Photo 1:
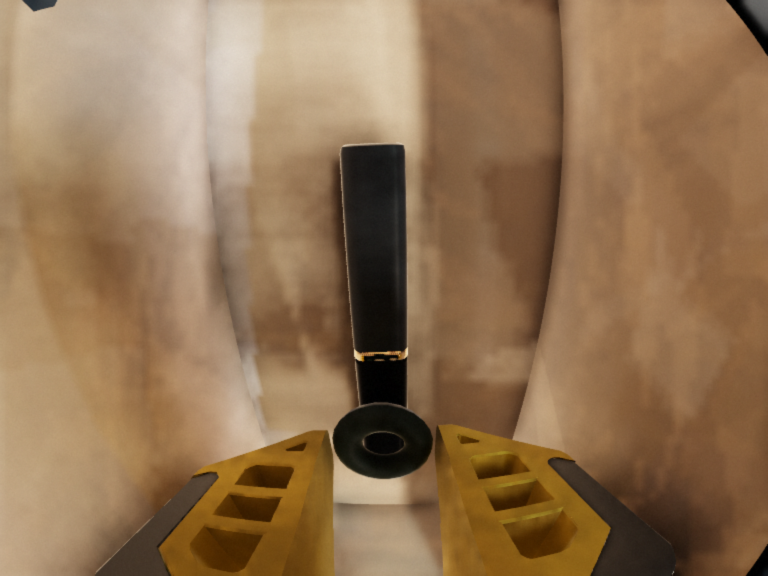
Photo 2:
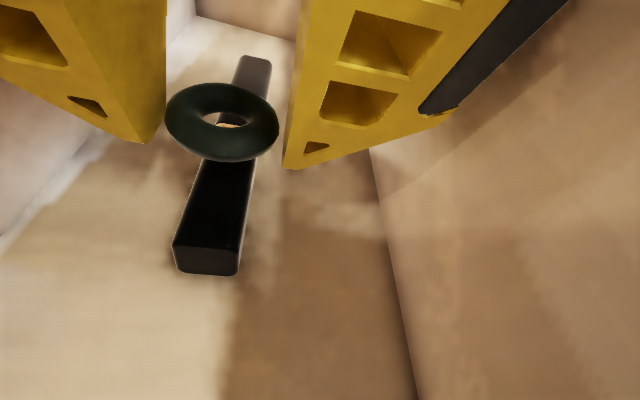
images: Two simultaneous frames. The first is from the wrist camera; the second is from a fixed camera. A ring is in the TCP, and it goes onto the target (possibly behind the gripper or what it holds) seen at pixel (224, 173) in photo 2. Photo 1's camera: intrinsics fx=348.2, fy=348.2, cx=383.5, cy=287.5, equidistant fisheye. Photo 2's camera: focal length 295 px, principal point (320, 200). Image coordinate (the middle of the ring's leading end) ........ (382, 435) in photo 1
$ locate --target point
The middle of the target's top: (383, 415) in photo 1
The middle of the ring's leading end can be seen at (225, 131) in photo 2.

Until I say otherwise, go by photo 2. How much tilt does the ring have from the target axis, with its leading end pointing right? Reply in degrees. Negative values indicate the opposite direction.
-0.4
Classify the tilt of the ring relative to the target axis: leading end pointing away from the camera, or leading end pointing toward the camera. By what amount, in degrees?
Toward, 1.8 deg
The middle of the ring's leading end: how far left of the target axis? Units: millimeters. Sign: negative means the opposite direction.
-0.3
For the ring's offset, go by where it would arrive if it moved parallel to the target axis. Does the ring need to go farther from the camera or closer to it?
Closer to the camera, by 3.3 mm.
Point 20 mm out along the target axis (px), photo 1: (385, 467)
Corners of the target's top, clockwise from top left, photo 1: (355, 354), (406, 352), (405, 460), (366, 462)
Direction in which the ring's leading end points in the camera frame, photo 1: [-0.02, -0.36, 0.93]
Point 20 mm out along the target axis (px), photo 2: (223, 108)
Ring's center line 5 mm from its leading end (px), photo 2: (225, 113)
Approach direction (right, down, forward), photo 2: [-0.23, 0.66, 0.72]
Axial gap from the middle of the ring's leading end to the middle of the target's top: 11.4 mm
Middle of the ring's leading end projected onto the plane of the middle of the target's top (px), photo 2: (225, 165)
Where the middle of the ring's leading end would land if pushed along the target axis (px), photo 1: (382, 407)
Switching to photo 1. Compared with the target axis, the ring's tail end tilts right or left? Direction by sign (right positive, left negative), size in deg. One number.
0.0
